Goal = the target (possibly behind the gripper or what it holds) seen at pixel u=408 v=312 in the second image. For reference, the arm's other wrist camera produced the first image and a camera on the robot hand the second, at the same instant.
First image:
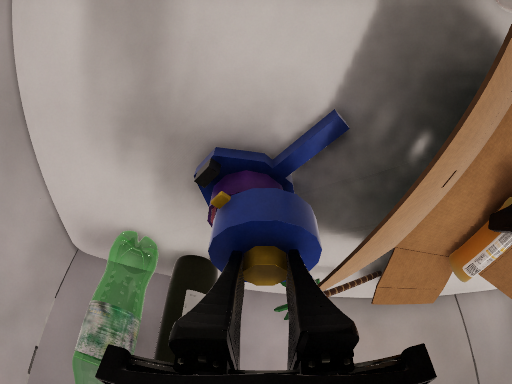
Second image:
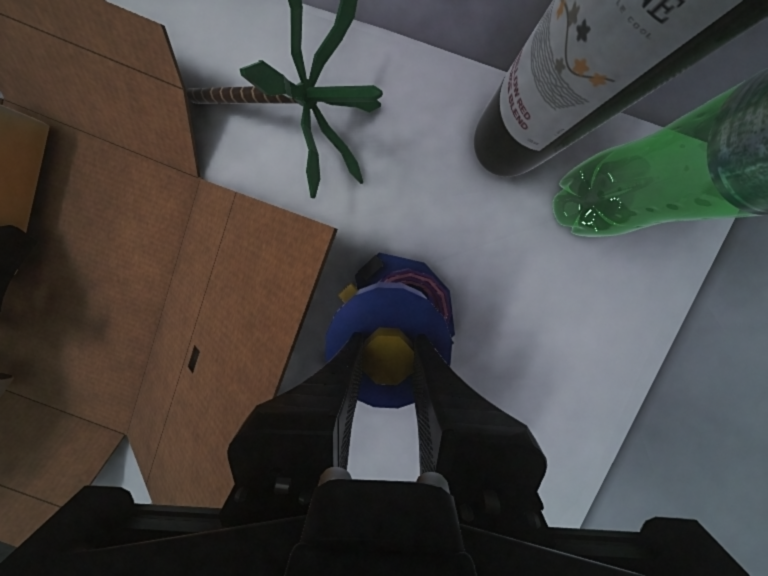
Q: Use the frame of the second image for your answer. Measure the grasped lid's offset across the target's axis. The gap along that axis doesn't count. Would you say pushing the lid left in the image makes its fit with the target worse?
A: Yes

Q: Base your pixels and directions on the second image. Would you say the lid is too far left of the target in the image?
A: Yes

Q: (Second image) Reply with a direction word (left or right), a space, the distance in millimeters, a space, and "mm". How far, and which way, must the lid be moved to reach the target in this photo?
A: right 14.5 mm

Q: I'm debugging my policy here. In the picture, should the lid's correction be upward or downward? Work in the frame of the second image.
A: Upward

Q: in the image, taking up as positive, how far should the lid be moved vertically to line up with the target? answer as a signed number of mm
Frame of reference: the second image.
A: +11.6 mm
